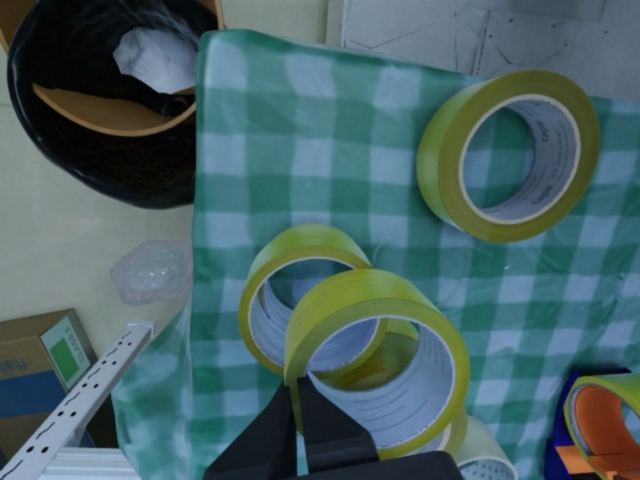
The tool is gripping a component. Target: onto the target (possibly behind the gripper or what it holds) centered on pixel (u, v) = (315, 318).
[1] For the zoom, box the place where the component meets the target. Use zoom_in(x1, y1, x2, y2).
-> zoom_in(170, 110, 540, 480)
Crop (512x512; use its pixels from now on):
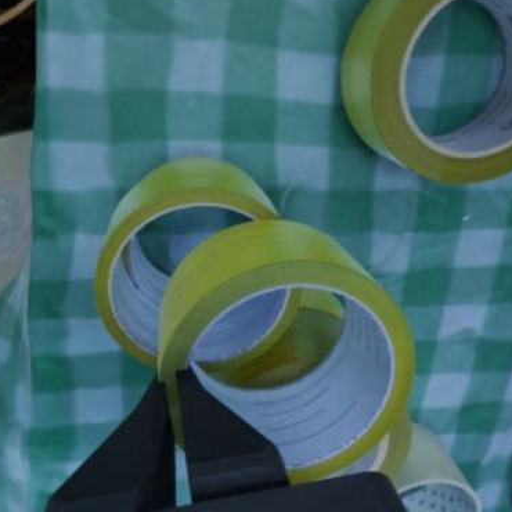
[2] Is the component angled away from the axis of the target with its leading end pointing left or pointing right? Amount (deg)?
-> 1° left
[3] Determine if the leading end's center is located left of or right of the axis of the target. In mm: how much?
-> 23.5 mm right
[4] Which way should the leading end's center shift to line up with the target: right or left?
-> left
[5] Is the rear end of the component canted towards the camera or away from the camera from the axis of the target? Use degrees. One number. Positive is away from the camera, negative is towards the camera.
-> -3
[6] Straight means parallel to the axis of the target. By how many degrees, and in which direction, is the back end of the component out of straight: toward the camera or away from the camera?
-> 3°, toward the camera
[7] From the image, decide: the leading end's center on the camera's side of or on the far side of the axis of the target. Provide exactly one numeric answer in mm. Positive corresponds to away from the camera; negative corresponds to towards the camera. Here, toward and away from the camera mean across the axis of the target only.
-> 20.5
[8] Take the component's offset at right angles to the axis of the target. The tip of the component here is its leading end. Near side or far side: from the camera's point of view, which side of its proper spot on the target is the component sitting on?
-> Far side
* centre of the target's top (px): [201, 288]
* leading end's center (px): [264, 317]
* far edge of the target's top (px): [224, 372]
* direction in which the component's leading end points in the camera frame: [-0.10, -0.25, 0.96]
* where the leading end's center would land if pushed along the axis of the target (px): [262, 314]
